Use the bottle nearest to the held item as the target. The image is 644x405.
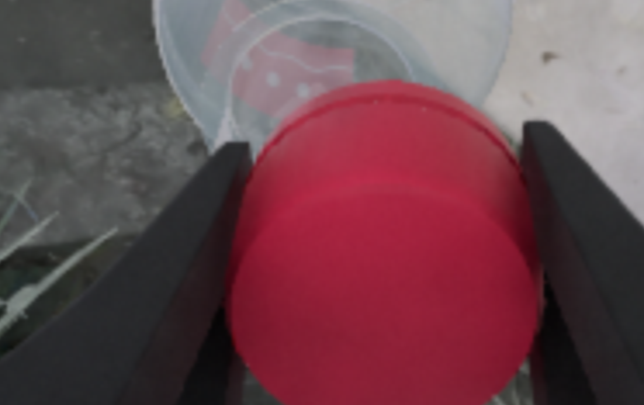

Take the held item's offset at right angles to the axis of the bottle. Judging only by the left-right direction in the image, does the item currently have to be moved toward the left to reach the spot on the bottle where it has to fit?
Yes
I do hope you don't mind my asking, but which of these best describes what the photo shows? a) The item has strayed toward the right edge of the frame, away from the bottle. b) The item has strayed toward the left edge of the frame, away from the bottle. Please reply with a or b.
a
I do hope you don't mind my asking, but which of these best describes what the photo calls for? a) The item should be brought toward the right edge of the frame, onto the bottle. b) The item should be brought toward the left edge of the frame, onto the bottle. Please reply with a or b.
b
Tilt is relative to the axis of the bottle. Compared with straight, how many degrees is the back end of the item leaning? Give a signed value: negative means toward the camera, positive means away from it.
+3°
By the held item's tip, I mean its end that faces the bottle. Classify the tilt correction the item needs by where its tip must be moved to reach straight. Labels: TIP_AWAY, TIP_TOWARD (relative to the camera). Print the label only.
TIP_AWAY
